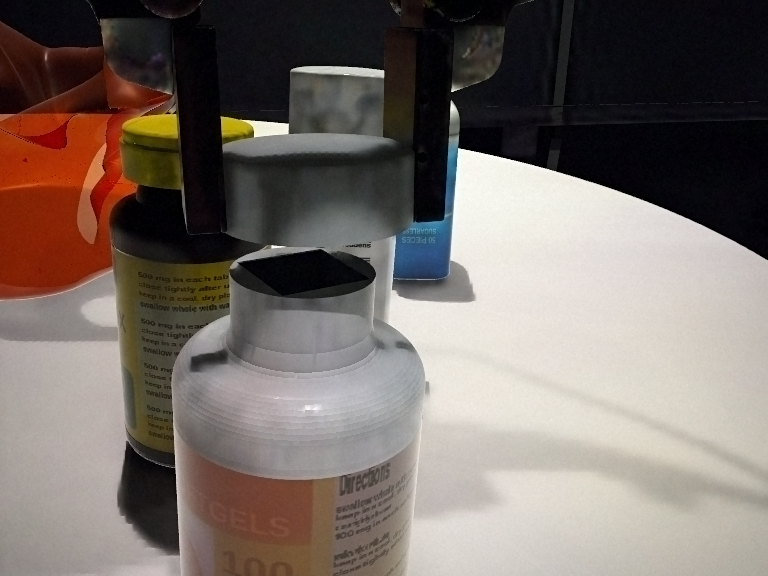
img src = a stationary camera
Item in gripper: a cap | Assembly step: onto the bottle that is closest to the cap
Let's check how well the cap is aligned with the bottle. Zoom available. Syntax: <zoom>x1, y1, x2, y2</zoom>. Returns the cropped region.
<zoom>190, 70, 500, 380</zoom>
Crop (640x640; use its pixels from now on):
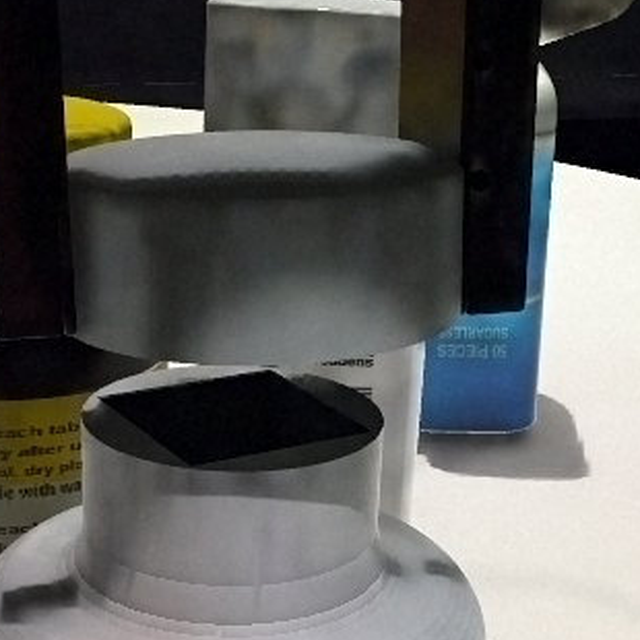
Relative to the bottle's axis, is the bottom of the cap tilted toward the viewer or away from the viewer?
Toward
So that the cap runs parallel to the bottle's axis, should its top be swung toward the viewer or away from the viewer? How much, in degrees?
2° toward
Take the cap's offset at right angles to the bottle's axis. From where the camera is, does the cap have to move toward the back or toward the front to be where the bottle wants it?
back
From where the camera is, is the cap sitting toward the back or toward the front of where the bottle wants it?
front
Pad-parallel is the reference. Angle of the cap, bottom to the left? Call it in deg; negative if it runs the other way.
-1
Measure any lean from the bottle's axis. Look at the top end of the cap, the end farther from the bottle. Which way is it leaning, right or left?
Left
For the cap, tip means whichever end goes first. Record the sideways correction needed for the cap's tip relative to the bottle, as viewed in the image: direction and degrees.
Left, 3°
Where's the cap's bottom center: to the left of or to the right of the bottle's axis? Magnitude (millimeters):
3 mm right
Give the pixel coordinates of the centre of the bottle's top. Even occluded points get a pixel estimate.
(234, 413)
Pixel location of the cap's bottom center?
(262, 307)
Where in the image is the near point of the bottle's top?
(231, 472)
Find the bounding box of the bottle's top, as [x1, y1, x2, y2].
[80, 364, 382, 471]
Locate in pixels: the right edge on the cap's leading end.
(459, 304)
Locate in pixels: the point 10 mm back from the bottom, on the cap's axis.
(259, 206)
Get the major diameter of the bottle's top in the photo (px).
302
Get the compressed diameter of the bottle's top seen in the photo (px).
106
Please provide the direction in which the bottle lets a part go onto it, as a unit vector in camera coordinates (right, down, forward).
[-0.06, 0.93, 0.37]
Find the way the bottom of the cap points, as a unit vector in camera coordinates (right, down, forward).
[0.00, 0.94, 0.34]
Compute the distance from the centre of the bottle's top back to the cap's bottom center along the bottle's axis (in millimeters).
12
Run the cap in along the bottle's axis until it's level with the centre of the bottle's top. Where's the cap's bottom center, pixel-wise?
(258, 422)
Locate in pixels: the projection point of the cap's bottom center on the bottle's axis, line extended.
(236, 300)
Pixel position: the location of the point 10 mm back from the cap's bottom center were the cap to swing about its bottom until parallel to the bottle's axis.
(265, 207)
